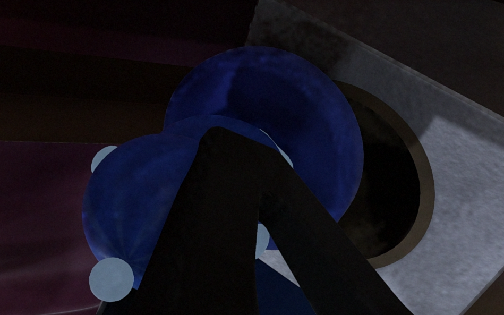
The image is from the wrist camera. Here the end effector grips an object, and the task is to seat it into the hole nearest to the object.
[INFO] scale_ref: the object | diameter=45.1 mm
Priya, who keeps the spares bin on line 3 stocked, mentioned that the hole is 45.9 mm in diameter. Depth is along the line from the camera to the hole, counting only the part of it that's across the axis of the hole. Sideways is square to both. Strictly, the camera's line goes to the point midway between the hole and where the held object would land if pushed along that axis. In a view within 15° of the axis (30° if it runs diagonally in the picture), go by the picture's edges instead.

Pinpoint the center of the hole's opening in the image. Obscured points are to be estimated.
[325, 180]
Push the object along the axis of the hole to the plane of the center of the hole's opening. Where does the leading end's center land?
[294, 123]
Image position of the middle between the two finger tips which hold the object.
[207, 189]
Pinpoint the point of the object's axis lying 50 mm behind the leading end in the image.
[123, 263]
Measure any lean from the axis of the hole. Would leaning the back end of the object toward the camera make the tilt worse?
Yes
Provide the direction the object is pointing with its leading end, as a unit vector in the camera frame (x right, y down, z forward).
[0.44, -0.37, 0.82]
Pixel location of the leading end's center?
[262, 148]
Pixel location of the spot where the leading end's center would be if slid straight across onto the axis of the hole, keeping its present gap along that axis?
[297, 210]
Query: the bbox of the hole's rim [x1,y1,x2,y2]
[246, 91, 420, 260]
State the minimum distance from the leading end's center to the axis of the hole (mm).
16 mm
